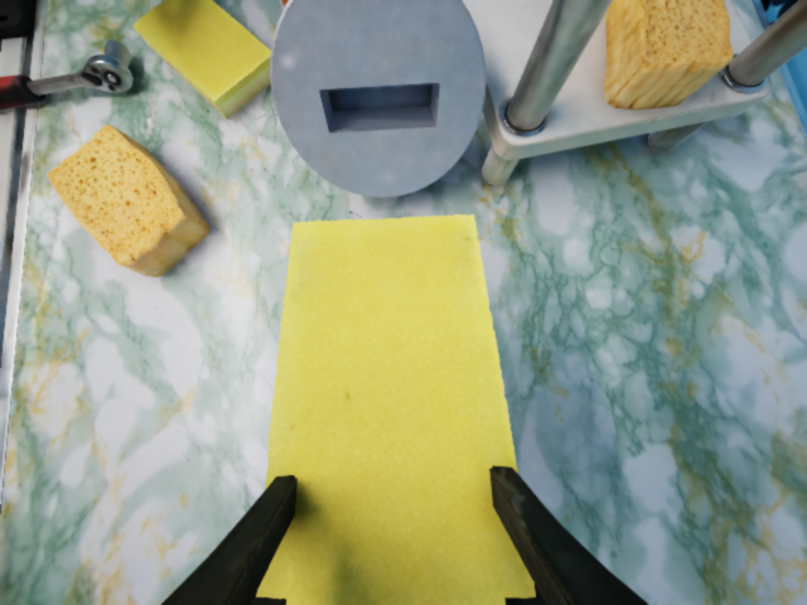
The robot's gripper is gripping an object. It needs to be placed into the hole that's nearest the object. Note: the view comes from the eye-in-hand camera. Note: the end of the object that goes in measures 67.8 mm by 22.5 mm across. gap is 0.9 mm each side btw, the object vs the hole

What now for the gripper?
Tilt the object's rear end 15° towards the camera, pivoting on its leading end. Then push it straight in.

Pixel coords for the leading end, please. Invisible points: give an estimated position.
[385, 232]

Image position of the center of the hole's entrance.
[381, 109]

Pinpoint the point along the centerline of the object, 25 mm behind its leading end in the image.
[387, 290]

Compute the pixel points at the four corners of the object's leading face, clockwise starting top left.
[292, 220], [474, 213], [463, 243], [309, 250]

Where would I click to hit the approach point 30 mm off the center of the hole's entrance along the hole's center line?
[382, 134]

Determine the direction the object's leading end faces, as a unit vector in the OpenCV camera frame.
[-0.05, -0.94, 0.34]

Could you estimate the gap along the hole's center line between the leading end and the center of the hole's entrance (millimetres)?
109

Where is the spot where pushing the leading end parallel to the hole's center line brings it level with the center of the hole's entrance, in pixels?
[380, 108]

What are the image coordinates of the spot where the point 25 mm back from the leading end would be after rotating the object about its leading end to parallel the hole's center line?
[387, 281]

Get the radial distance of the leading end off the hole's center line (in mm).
1
